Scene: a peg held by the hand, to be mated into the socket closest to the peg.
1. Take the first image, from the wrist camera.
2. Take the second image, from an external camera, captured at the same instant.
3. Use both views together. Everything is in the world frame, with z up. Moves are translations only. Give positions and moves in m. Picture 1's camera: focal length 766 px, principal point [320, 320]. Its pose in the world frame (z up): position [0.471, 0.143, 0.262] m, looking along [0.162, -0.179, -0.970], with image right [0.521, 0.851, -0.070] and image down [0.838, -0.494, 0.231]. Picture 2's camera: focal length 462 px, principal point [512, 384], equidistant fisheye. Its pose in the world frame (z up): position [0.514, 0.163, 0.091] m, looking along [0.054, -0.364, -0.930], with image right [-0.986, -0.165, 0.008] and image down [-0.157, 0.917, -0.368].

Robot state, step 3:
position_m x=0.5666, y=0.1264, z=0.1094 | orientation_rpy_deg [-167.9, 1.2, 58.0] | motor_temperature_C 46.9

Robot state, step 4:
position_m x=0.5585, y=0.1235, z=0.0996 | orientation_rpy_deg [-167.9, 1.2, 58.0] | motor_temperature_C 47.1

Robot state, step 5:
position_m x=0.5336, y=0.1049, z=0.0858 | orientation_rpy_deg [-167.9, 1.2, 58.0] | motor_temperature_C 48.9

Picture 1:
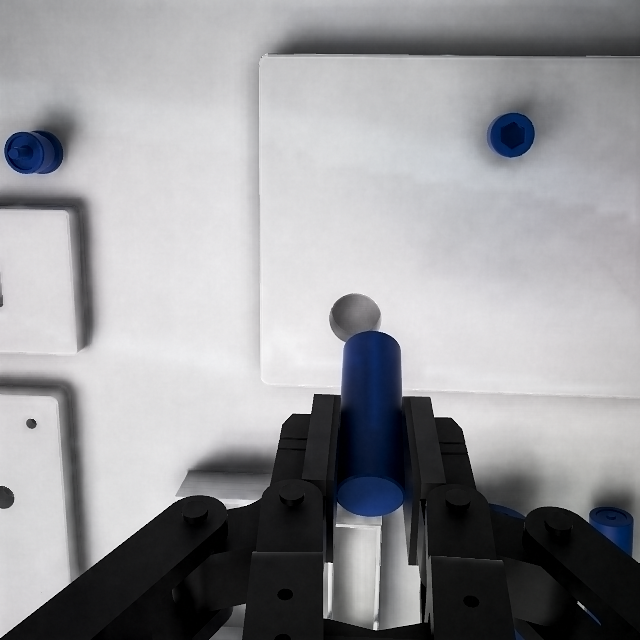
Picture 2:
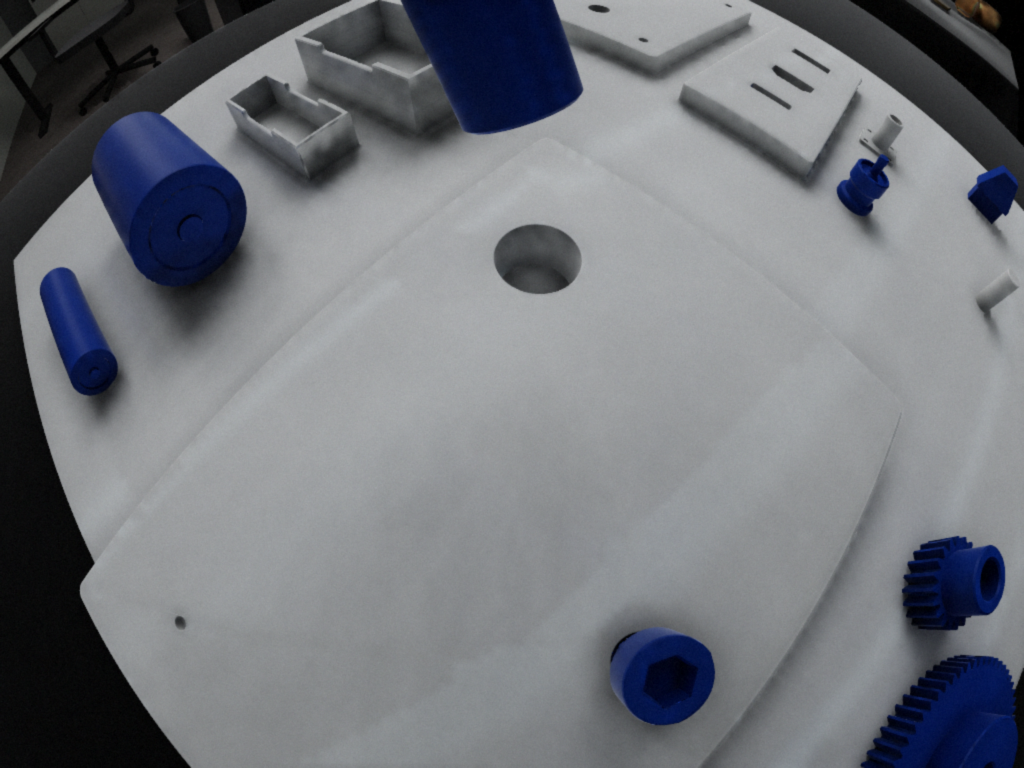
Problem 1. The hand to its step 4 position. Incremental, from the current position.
x=0.0249, y=0.0186, z=0.0138
